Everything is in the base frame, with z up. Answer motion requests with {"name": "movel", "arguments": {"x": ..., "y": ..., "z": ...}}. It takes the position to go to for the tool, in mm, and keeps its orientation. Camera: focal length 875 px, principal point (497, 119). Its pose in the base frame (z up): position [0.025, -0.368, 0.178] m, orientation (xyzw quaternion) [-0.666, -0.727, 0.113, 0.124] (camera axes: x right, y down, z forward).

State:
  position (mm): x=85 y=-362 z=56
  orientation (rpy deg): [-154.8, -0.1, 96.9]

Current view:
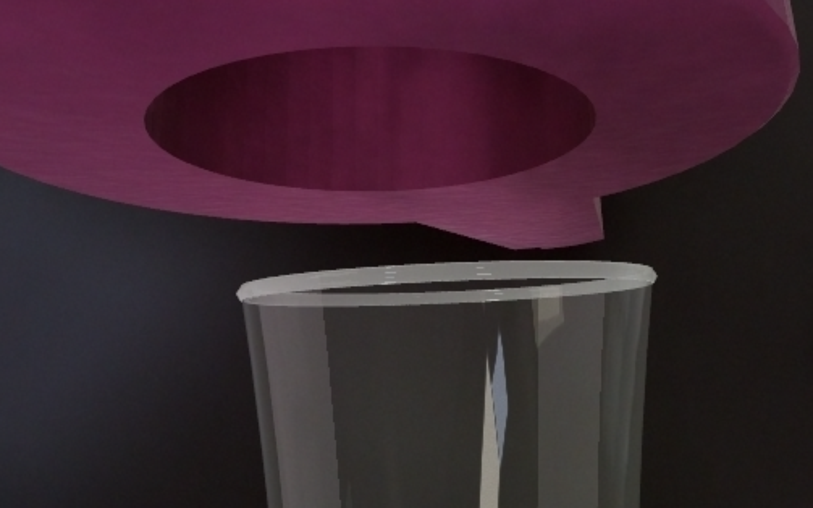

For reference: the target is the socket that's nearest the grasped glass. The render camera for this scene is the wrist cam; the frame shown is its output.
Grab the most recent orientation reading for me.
[-154.8, -0.1, 96.9]
